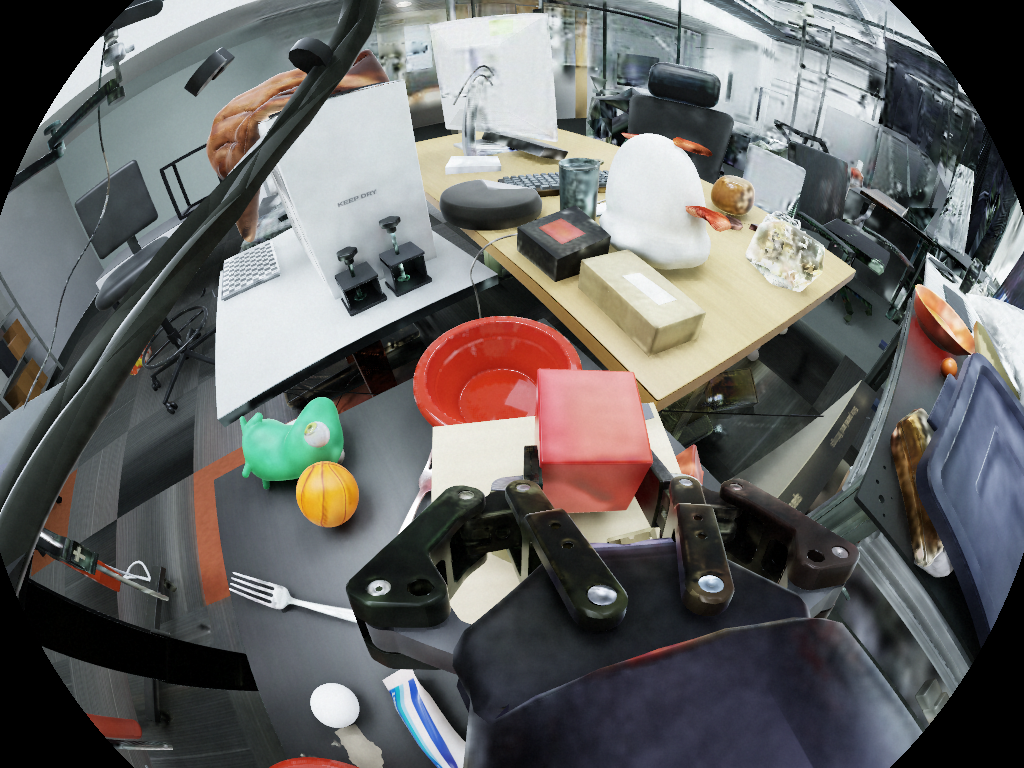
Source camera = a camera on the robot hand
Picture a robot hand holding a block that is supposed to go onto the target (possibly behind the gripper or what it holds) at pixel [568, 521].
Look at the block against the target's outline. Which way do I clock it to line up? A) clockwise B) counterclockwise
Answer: B
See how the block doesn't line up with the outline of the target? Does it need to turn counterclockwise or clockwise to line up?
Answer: counterclockwise
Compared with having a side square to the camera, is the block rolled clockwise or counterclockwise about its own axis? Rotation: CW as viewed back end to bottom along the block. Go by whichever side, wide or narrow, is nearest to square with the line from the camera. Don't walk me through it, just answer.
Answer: Counterclockwise
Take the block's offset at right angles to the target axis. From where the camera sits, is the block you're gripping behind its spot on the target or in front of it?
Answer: Behind
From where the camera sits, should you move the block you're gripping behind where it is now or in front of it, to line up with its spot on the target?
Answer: In front
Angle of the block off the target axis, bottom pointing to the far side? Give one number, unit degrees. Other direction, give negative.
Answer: 3
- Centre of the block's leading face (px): (578, 470)
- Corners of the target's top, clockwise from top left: (432, 426), (653, 400), (727, 617), (436, 670)
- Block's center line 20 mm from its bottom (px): (583, 451)
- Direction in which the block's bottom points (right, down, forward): [0.05, 0.62, 0.78]
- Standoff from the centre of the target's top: 14.4 mm
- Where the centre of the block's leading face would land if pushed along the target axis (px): (576, 482)
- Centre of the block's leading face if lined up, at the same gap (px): (570, 511)
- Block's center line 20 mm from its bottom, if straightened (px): (583, 450)
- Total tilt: 3 degrees
